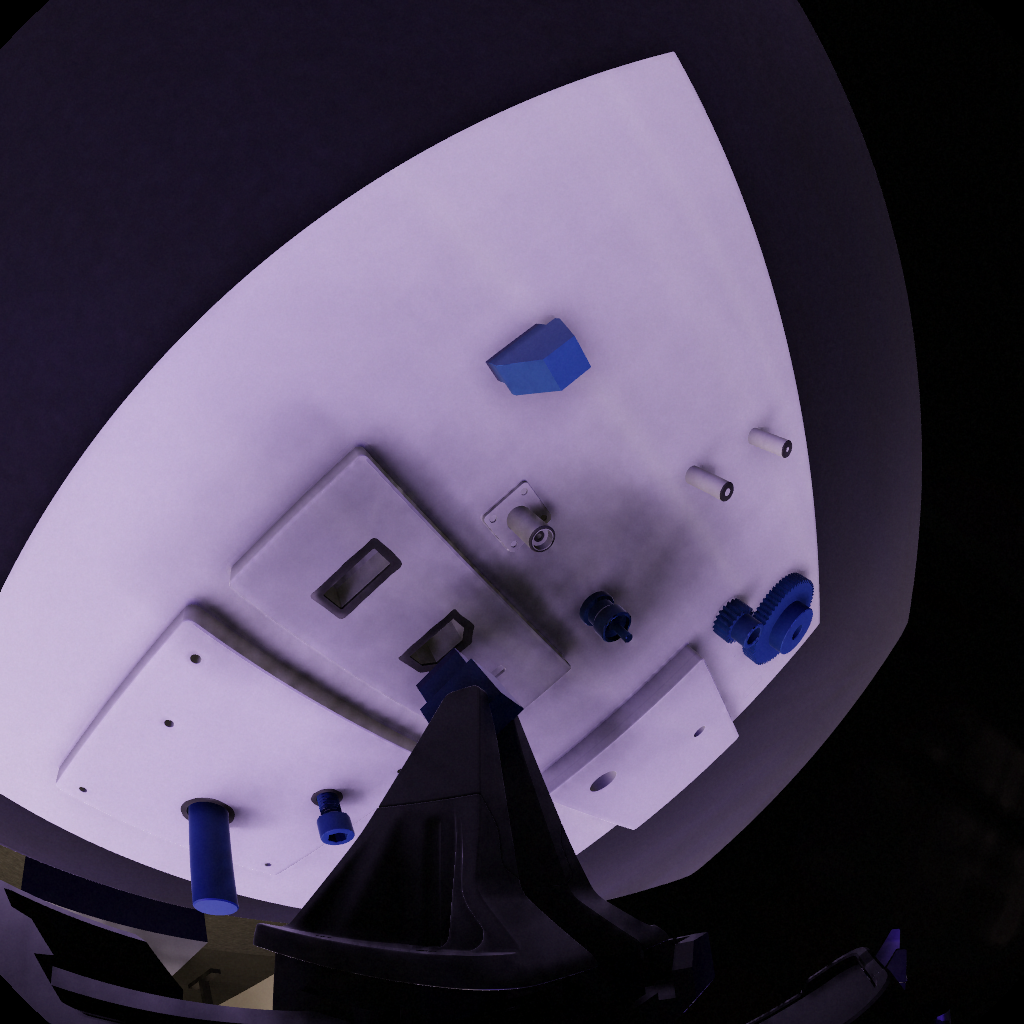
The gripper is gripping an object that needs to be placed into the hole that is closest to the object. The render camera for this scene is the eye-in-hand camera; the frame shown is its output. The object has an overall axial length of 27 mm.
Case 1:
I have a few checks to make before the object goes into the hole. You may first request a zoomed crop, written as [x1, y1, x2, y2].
[380, 590, 490, 700]
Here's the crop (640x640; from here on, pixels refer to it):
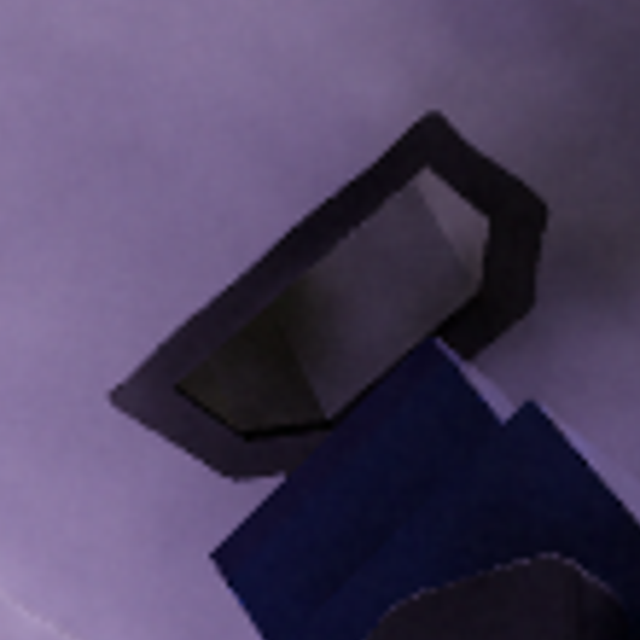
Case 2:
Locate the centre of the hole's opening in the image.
(355, 320)
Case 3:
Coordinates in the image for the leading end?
(365, 479)
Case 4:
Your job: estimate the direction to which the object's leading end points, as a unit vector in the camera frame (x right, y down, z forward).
[-0.52, -0.31, 0.80]
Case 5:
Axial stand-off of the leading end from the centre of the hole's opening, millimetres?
8 mm
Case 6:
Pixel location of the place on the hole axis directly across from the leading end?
(408, 420)
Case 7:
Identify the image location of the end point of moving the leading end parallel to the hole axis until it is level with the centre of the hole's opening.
(314, 379)
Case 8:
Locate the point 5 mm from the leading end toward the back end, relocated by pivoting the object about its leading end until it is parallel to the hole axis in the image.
(398, 542)
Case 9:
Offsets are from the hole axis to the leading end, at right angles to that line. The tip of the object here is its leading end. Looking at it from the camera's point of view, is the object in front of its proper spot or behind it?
behind
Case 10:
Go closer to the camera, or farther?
Closer.
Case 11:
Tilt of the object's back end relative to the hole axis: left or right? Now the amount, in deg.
6.4° right
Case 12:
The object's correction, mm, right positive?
3 mm
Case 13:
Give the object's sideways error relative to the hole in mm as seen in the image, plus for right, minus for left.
-3 mm
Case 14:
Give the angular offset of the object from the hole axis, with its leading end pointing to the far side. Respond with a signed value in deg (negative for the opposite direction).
2.4
